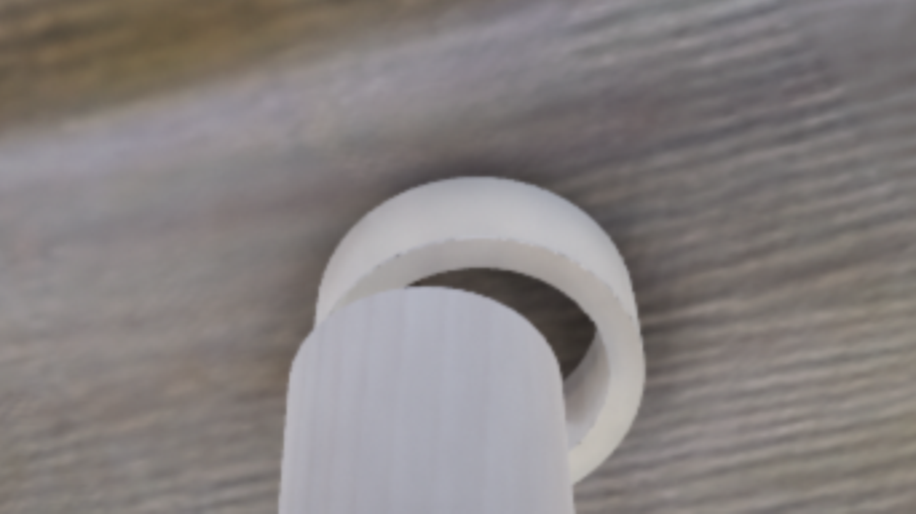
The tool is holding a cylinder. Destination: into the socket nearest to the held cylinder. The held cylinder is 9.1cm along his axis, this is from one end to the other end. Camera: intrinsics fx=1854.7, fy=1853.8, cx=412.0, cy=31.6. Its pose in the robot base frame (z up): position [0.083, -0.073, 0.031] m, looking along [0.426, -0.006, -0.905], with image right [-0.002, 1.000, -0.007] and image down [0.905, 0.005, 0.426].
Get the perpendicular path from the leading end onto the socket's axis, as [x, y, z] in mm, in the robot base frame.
[14.0, 6.6, 0.0]

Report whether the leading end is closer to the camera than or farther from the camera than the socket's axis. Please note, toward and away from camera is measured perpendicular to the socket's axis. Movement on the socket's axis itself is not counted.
closer

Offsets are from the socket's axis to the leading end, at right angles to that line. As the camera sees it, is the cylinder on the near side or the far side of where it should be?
the near side

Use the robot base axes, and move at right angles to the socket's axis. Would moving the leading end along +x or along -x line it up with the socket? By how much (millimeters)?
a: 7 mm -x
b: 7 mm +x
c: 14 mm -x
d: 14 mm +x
d

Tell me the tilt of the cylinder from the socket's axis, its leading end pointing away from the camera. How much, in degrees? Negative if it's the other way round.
-7

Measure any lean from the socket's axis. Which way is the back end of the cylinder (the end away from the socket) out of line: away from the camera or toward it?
Away from the camera

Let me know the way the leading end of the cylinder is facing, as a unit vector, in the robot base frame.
[-0.13, -0.01, -0.99]
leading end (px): (425, 391)
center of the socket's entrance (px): (477, 379)
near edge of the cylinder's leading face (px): (422, 286)
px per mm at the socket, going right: 8.0
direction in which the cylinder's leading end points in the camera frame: [0.00, -0.54, 0.84]
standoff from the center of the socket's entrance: 22 mm
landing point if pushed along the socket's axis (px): (425, 283)
